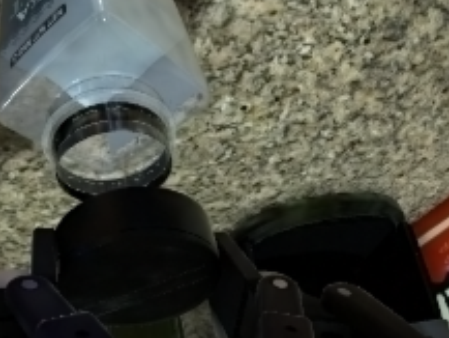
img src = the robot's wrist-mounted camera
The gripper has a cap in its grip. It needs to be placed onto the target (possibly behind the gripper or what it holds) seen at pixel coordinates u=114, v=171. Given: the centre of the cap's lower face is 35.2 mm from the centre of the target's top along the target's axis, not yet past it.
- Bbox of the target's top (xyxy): [51, 128, 175, 207]
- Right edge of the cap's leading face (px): [210, 229]
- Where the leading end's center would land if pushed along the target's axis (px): [120, 160]
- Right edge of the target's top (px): [176, 162]
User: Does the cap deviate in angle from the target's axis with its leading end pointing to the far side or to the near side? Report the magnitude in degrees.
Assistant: Far side, 6.8°
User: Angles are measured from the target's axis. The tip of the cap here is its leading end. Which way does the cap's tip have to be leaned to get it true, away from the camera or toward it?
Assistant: Toward
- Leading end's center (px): [132, 240]
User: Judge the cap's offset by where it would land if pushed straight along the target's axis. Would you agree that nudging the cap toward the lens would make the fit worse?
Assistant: Yes
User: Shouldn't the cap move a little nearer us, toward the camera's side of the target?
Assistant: No
